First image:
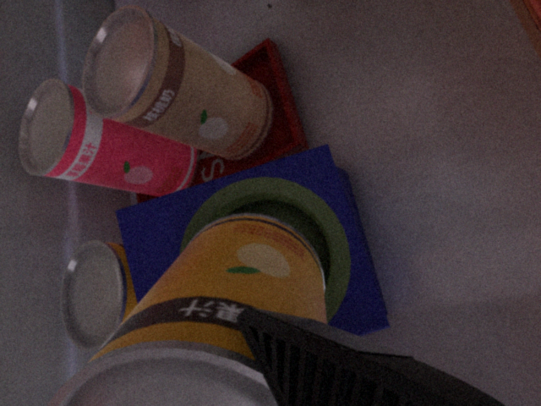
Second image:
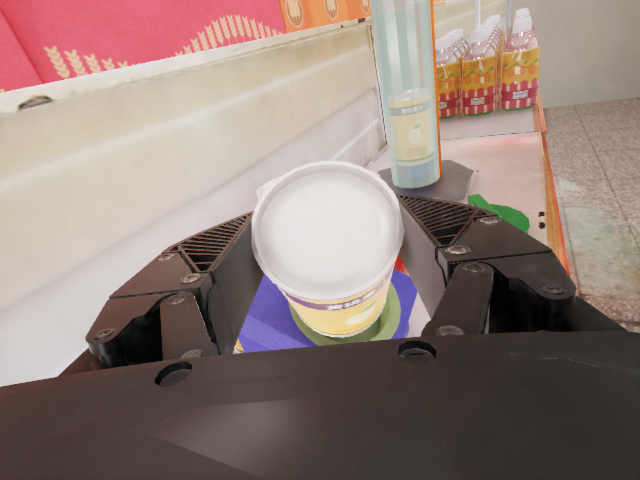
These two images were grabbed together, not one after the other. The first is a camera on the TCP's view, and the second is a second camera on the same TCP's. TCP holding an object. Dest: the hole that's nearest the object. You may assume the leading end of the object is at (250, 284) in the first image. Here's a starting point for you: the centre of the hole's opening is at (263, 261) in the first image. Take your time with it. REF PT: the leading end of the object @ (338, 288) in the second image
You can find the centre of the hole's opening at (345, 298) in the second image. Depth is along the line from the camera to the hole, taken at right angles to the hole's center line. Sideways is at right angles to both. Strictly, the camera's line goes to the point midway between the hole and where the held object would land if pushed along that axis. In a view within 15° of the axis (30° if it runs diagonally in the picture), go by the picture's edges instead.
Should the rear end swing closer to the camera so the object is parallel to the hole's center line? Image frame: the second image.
No
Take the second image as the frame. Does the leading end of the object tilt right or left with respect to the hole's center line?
Right
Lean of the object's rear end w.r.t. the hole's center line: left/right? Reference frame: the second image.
Left
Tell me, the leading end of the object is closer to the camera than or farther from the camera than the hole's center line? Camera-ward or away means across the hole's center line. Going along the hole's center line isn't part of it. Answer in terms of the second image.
Closer
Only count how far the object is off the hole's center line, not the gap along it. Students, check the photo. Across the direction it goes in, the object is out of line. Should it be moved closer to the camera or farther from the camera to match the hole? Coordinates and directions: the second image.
Farther
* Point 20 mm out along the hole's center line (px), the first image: (259, 261)
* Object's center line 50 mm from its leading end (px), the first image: (227, 356)
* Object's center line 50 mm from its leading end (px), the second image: (333, 261)
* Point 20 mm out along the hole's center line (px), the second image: (352, 283)
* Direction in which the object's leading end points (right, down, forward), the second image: [0.11, 0.41, 0.91]
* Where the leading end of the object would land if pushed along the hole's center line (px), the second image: (332, 303)
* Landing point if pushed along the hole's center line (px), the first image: (255, 282)
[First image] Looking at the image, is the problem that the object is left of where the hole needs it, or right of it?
It's left of it.
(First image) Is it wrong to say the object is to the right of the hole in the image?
Yes
